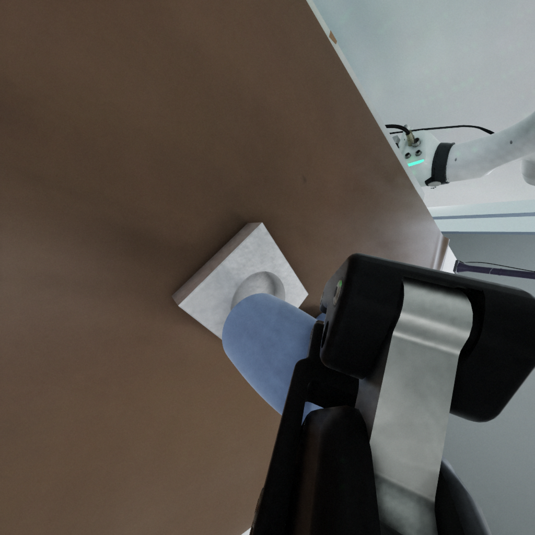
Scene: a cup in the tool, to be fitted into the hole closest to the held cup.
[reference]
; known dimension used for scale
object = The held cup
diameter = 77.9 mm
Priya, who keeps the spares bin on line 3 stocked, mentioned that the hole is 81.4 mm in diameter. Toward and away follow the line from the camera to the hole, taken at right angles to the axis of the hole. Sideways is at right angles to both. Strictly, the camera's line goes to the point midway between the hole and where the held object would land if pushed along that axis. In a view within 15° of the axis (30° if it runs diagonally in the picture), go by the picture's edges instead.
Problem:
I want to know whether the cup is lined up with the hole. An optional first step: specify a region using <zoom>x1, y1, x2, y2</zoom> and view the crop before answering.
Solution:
<zoom>140, 250, 350, 460</zoom>
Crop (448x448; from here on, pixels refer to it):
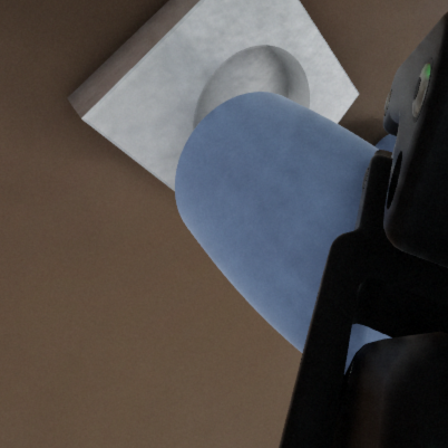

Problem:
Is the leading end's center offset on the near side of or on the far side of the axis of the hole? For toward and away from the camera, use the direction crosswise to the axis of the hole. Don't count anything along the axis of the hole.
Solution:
Near side

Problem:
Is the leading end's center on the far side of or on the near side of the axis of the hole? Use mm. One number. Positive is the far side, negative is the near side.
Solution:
-9.8

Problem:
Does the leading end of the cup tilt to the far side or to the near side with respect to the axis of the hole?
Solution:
Far side

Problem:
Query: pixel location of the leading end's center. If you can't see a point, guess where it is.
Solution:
[251, 169]

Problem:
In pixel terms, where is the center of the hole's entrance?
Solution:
[257, 114]

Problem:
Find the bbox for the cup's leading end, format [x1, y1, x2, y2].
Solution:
[174, 91, 315, 247]

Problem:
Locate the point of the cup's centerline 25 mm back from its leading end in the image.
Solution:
[277, 190]

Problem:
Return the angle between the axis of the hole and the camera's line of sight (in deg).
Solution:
40

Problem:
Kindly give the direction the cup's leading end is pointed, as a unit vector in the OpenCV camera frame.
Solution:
[-0.51, -0.09, 0.86]

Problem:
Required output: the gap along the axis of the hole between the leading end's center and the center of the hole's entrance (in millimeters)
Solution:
30.2

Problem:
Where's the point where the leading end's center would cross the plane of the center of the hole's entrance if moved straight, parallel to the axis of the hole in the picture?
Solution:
[221, 146]

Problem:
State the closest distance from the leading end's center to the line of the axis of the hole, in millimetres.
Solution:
27.5
